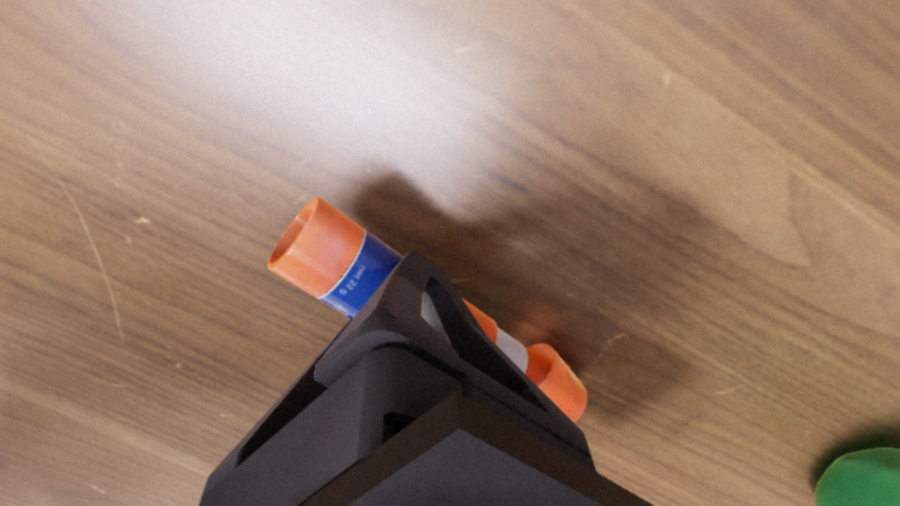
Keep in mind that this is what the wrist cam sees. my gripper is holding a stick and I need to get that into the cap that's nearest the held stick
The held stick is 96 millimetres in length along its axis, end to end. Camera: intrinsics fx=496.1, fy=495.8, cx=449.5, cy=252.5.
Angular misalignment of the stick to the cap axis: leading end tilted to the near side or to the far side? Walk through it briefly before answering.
If it were straight, the stick would be seen about 58° from end-on
It's seen about 52° from end-on
Its rear end leans 58 - 52 = 6° to the near side, so its leading end points to the far side
Answer: Far side
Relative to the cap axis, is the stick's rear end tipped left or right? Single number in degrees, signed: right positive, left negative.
-11
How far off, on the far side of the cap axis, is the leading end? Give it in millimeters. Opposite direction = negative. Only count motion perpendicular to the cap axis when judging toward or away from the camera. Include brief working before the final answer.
Leading end at (504, 370), cap at (526, 368)
Gap along the axis ≈ 11.2 mm
Pushed straight in, it lands at (521, 388)
Its miss has a component of 9.9 px to the near side
Scale that way ≈ 1.45 px/mm
Offset = 9.9 / 1.45 = 6.8 mm
Answer: -6.8
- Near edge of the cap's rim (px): (540, 382)
